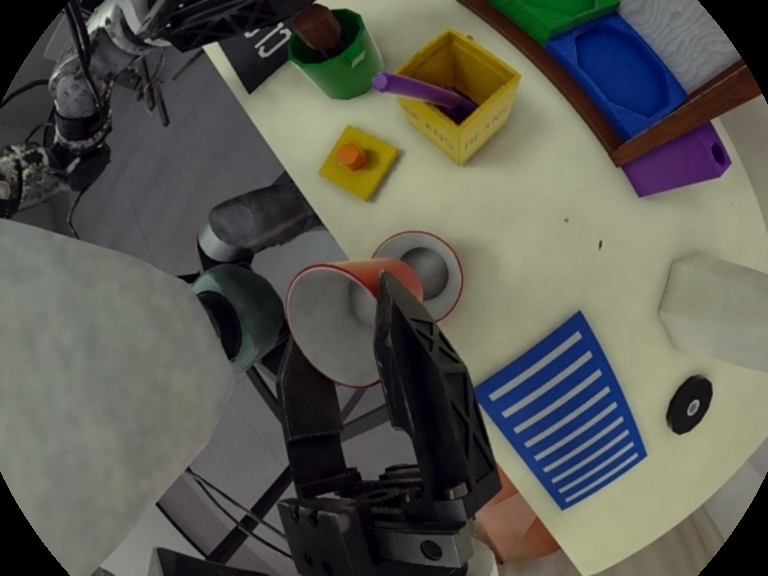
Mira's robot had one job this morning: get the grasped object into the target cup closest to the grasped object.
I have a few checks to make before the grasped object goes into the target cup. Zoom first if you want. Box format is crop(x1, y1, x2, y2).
crop(280, 170, 510, 400)
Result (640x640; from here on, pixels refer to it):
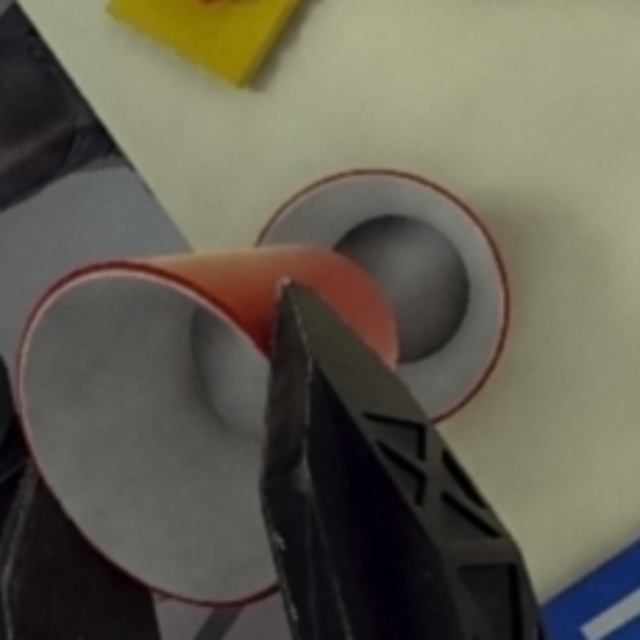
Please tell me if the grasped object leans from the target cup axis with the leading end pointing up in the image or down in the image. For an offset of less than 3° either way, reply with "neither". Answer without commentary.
up
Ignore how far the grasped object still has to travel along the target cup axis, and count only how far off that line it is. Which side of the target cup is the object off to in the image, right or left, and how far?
Left, 10.3 mm
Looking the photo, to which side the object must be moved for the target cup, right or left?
Right
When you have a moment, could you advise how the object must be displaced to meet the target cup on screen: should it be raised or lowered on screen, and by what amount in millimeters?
Raised, 4.8 mm
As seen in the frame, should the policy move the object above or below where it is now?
Above
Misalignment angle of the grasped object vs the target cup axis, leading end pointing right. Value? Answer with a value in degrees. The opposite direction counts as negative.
14.3
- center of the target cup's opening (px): [372, 306]
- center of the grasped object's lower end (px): [310, 334]
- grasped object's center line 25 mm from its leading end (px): [242, 383]
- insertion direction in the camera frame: [0.24, -0.13, 0.96]
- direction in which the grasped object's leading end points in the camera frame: [0.47, -0.31, 0.83]
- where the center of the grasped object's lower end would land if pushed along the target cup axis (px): [321, 328]
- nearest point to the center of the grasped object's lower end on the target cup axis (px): [365, 311]
